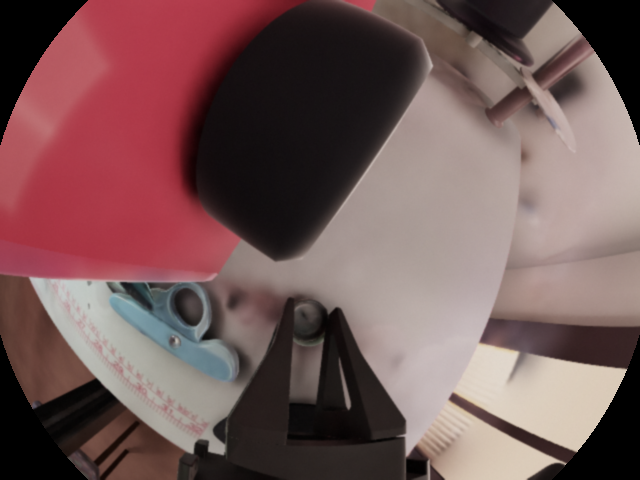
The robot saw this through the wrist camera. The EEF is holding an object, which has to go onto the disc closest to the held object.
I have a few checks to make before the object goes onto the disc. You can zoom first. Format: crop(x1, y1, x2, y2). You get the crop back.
crop(260, 270, 360, 370)
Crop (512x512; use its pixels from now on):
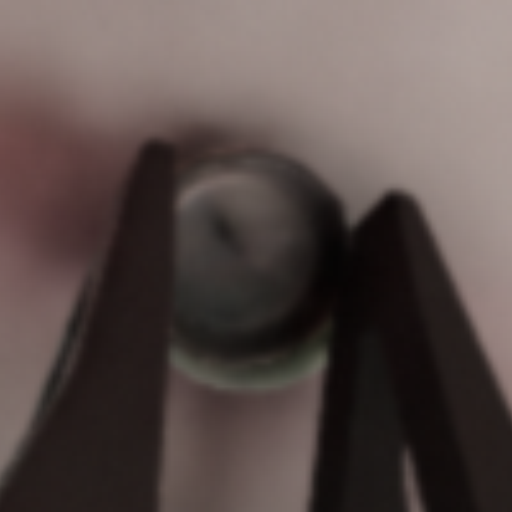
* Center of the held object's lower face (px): [239, 254]
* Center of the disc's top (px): [252, 280]
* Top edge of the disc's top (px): [252, 163]
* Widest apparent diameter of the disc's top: 236 px
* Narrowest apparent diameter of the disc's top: 224 px
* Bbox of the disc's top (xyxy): [134, 164, 368, 391]
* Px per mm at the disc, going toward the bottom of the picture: 7.8
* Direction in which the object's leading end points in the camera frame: [-0.25, 0.09, 0.96]
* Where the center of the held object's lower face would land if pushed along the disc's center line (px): [236, 249]
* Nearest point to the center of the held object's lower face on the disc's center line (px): [256, 286]
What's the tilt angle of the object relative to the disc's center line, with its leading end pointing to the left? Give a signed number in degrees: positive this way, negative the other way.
5
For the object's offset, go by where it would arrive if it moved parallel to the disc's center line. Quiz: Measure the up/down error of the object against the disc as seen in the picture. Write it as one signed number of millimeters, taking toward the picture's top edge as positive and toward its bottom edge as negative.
+4.0 mm
